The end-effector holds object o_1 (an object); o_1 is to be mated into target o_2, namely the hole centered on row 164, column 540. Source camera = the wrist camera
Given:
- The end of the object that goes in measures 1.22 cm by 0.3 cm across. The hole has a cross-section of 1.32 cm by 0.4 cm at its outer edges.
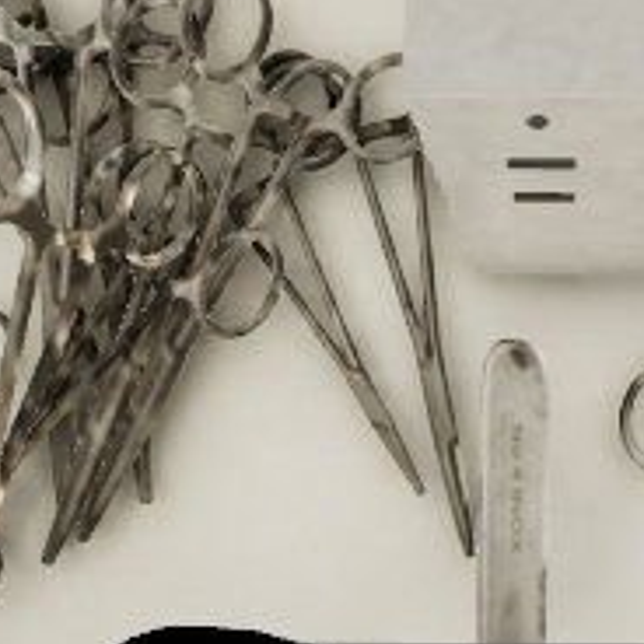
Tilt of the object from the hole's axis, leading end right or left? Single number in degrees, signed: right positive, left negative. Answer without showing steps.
-1
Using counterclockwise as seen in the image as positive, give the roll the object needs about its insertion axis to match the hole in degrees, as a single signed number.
18
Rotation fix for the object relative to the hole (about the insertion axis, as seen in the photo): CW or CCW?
CCW
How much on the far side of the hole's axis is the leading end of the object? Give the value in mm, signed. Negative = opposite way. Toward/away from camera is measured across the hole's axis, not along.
-2.6
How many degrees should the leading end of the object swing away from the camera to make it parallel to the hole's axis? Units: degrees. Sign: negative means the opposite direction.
-4
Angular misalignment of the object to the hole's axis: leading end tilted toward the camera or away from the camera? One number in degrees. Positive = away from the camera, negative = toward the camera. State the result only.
4
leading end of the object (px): (515, 341)
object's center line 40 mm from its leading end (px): (512, 563)
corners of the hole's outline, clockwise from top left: (504, 158), (576, 158), (576, 169), (506, 169)
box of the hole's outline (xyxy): [504, 158, 576, 169]
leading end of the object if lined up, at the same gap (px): (535, 346)
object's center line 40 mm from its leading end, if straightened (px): (509, 562)
